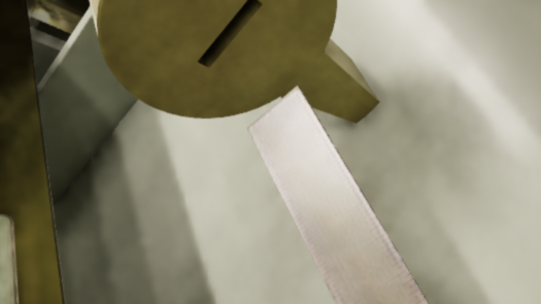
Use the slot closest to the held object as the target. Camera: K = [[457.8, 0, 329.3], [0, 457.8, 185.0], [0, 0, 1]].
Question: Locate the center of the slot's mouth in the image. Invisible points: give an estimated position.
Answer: (229, 33)
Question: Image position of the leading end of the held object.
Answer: (272, 107)
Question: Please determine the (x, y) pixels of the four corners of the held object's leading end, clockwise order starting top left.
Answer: (246, 128), (297, 84), (299, 86), (248, 128)
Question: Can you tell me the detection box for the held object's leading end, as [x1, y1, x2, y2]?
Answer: [246, 84, 299, 128]
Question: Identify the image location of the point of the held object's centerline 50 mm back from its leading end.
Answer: (334, 219)
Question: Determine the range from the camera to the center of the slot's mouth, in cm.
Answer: 16.5 cm
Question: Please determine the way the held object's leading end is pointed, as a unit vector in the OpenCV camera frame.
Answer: [-0.45, -0.80, 0.40]
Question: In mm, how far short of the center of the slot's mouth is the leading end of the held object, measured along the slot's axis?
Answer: 13.9 mm
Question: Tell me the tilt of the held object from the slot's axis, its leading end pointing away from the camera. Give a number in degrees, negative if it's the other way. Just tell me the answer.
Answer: -6
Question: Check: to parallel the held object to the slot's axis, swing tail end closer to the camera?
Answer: Yes
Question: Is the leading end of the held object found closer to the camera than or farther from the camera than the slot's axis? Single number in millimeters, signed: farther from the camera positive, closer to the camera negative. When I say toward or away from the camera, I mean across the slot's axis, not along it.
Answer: 26.3
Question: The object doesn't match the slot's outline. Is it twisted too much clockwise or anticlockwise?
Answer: clockwise
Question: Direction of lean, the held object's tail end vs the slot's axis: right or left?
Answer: Right
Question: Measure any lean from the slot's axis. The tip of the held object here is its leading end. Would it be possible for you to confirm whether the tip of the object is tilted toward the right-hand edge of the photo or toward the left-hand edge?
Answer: It is tilted toward the left-hand edge.
